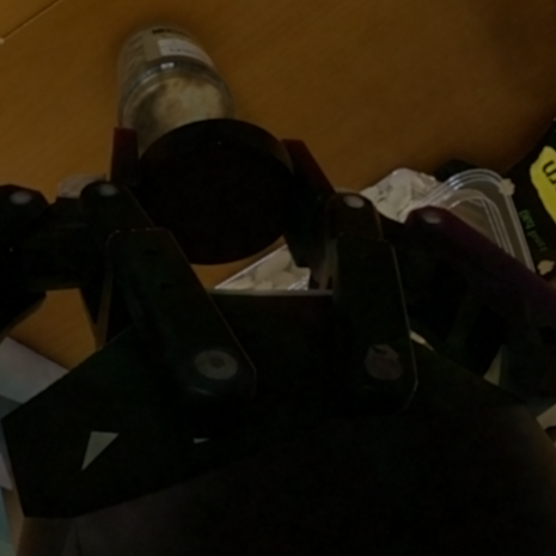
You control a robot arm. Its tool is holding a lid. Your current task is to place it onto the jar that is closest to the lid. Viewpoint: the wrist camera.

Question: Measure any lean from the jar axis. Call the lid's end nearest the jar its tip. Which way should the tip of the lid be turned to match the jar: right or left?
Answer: Left

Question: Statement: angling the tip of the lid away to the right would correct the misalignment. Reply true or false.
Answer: false

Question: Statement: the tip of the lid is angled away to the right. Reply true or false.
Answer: true

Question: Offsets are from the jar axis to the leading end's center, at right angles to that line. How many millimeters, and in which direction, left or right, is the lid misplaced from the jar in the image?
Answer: 4.2 mm, right

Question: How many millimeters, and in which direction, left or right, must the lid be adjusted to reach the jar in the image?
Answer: 4.2 mm, left

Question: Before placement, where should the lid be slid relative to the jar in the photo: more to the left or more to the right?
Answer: It should be slid more to the left.

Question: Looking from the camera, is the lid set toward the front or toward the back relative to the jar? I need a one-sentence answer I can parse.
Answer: It is set toward the back.

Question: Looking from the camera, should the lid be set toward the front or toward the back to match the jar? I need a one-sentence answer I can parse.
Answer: It should be set toward the front.

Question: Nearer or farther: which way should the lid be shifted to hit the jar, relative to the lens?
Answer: Nearer

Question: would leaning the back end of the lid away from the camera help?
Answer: no

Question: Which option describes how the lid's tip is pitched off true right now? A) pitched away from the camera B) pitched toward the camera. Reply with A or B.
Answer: B
